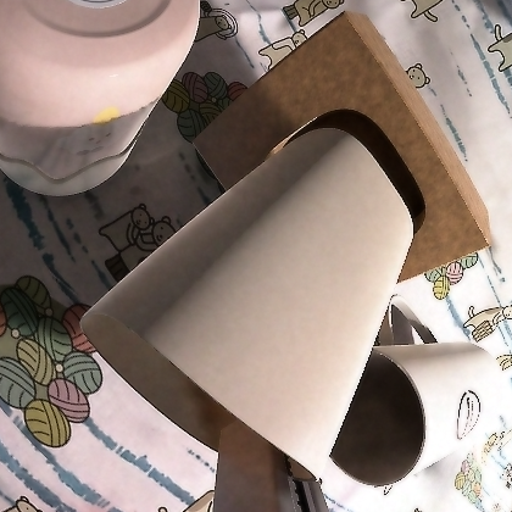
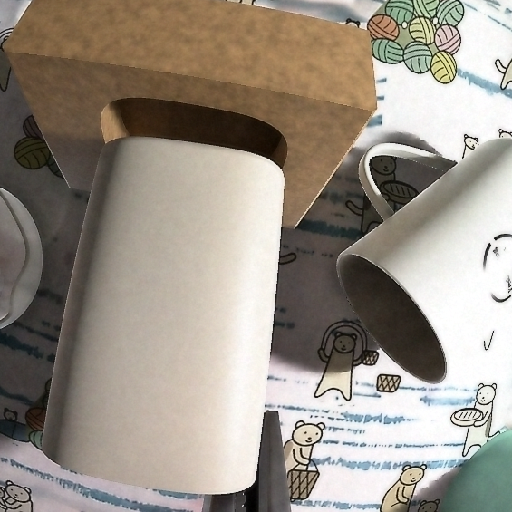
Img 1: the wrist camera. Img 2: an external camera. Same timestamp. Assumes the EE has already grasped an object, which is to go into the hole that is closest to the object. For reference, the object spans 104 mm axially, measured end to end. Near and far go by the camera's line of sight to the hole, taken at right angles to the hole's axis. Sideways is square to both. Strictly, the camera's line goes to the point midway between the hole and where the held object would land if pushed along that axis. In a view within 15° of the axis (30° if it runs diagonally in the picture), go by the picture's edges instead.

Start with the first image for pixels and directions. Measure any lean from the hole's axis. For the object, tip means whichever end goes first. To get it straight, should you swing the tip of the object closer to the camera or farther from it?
farther
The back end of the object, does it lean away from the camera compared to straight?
Yes
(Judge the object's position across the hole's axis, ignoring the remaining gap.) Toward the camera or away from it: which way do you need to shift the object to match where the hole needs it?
Toward
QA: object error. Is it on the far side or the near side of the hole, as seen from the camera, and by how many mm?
Far side, 4 mm
